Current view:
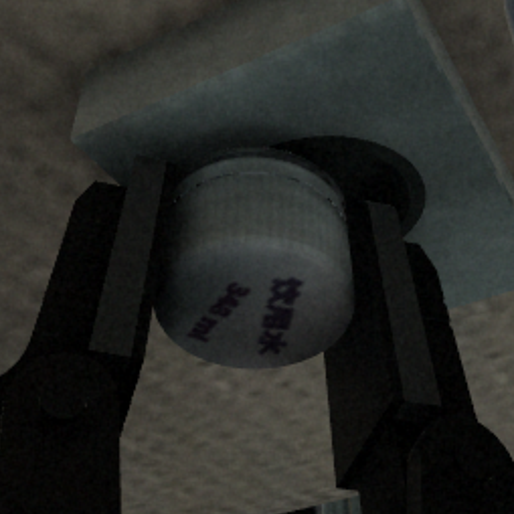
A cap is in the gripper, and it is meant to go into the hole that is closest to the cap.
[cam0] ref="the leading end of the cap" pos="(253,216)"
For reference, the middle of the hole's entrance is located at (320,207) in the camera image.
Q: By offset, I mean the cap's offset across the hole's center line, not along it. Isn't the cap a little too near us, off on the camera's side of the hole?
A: Yes

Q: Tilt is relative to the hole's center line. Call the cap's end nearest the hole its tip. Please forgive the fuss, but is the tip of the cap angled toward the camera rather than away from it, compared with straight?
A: No

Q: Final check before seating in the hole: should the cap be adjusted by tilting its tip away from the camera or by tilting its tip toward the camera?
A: It should be adjusted by tilting its tip 7° toward the camera.
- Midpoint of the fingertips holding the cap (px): (251,245)
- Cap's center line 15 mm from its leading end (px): (252,289)
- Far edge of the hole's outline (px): (321,258)
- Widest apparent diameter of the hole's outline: 180 px
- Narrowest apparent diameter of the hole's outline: 110 px
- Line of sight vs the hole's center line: 53°

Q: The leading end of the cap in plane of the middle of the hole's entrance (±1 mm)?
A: No
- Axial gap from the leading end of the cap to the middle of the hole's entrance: 8 mm
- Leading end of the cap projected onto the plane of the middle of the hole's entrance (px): (252,180)
